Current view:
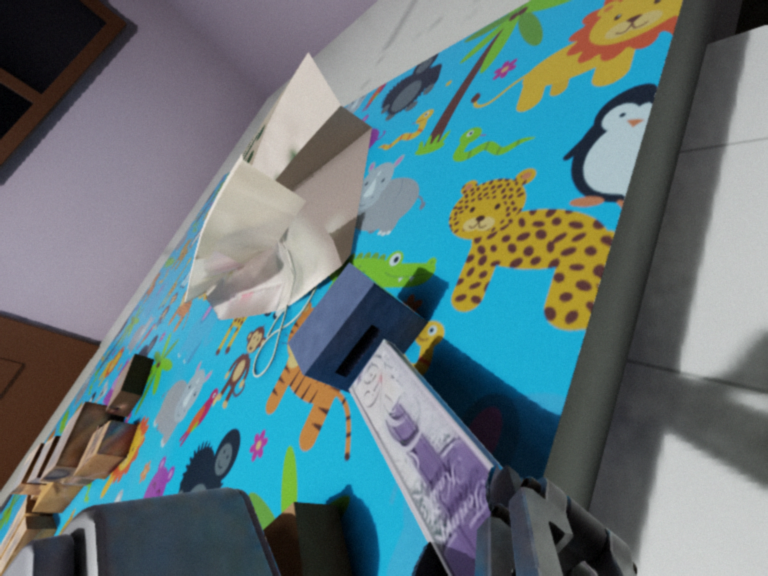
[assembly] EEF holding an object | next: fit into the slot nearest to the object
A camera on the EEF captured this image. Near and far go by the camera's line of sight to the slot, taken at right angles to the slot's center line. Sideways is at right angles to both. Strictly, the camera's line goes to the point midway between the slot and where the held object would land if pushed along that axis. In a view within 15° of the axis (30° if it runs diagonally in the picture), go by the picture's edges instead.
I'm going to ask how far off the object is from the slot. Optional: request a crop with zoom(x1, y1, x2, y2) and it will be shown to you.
zoom(230, 236, 570, 576)
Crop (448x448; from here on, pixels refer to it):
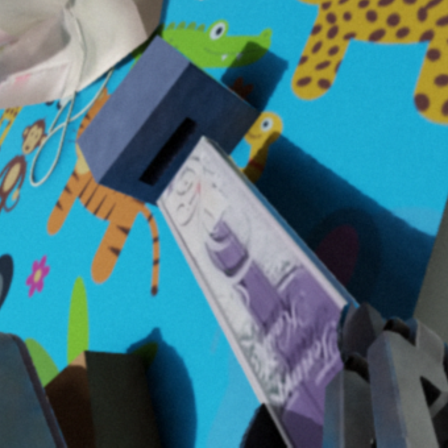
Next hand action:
Swing the object's back end 2.3° to the right and 5.1° further from the camera, pivoting on its leading end. Turn it 2.9° clockwise, as seen from its back end. Then guide it straight in.
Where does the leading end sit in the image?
(186, 171)
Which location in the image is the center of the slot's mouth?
(169, 152)
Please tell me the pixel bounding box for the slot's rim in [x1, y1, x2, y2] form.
[137, 116, 201, 186]
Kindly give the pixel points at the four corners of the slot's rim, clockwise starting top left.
(186, 116), (201, 125), (153, 186), (137, 179)
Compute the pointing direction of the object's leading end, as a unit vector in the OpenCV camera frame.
[-0.41, -0.35, 0.84]
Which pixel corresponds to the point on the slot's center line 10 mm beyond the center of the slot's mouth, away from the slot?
(176, 160)
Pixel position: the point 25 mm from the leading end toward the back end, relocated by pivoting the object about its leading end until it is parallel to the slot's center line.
(206, 197)
